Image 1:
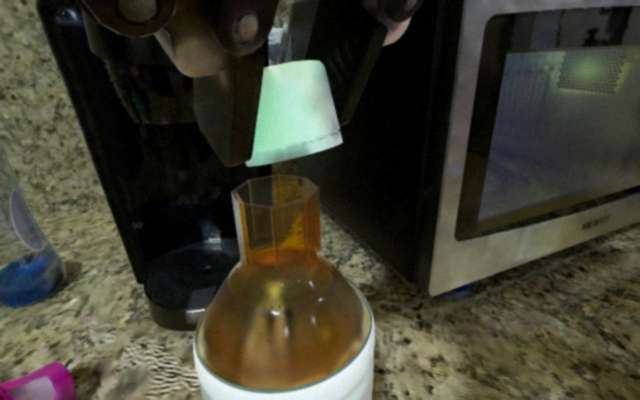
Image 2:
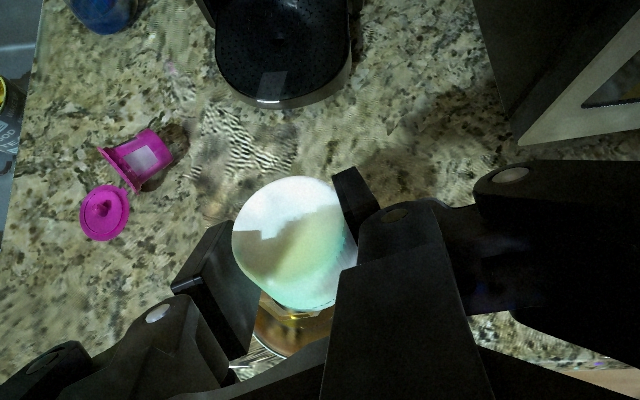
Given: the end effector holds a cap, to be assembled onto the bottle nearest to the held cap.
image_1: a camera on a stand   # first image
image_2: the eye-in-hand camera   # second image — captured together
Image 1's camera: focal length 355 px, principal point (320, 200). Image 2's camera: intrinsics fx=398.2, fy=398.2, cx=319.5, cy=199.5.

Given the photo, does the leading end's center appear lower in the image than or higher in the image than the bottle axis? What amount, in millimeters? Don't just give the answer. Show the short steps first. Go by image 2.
Leading end at (312, 259), bottle at (290, 278)
Gap along the axis ≈ 9.2 mm
Pushed straight on, it lands at (315, 263)
Its miss has a component of 15.1 px toward the top of the picture
Scale that way ≈ 3.13 px/mm
Offset = 15.1 / 3.13 = 4.8 mm
So: higher, 4.8 mm
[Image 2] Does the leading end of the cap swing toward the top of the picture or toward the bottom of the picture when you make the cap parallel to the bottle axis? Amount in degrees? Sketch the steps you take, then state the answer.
Leading end at (312, 259)
20 mm back along its center line: (293, 232)
If it were straight, that would be at (303, 249)
The difference has a component of 18.1 px toward the top of the picture
At about 3.87 px/mm, that's 18.1 / 3.87 = 4.7 mm
Its rear end leans asin(4.7 / 20) = 14° that way, so its leading end points toward the bottom of the picture
So: up, 14°
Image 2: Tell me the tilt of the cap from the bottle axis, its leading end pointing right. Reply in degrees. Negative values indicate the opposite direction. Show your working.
Leading end at (312, 259)
20 mm back along its center line: (293, 232)
If it were straight, that would be at (303, 249)
The difference has a component of 10.8 px left
At about 3.87 px/mm, that's 10.8 / 3.87 = 2.8 mm
Its rear end leans asin(2.8 / 20) = 8° that way, so its leading end points right
So: 8
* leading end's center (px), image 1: (295, 153)
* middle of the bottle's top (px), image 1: (275, 189)
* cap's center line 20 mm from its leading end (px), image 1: (278, 88)
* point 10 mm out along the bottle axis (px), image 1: (272, 158)
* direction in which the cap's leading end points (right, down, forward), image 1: [0.23, 0.95, 0.23]
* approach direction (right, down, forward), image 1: [0.02, 0.91, 0.42]
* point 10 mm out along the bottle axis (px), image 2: (285, 275)
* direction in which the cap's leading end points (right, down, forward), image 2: [0.22, 0.48, 0.85]
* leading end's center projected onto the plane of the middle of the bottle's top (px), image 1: (296, 180)
